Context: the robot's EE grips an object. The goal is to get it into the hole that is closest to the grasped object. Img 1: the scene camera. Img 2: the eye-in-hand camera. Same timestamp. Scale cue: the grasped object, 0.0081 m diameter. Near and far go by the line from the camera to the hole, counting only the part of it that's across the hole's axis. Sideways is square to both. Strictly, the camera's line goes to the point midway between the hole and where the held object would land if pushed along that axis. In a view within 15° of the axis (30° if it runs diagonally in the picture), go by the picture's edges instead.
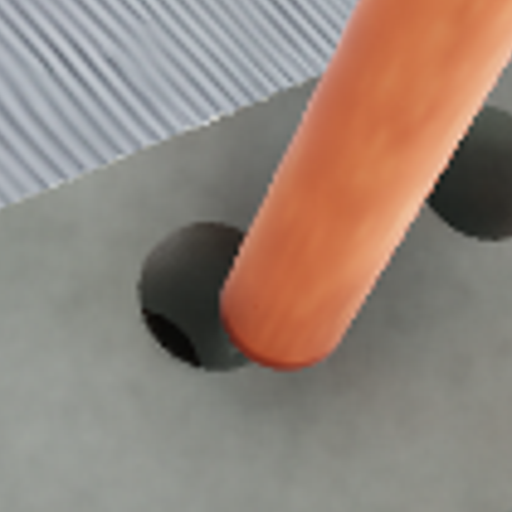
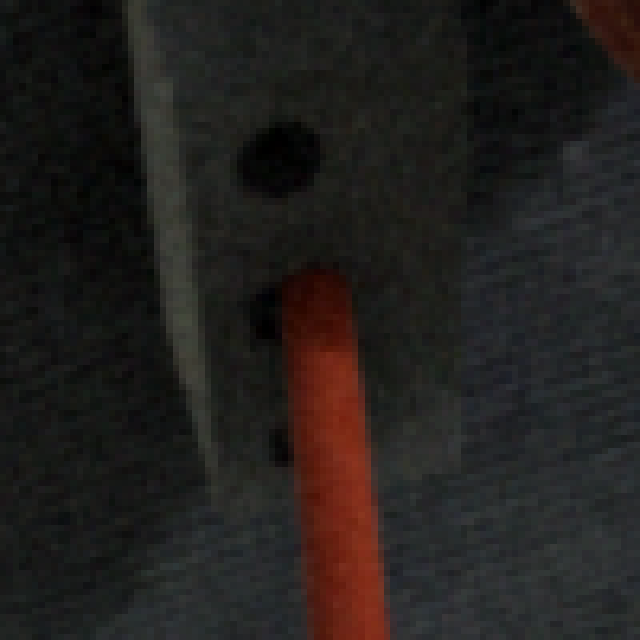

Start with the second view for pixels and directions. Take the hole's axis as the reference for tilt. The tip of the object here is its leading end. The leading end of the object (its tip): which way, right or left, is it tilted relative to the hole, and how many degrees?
Right, 9°
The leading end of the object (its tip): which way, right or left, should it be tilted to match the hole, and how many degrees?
Left, 9°
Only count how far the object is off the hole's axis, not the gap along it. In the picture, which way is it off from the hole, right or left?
right
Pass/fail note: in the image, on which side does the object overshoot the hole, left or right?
Right
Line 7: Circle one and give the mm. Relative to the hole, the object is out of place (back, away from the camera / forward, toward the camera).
Forward, toward the camera, 2 mm
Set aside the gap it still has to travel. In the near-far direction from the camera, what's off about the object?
It's too near the camera.
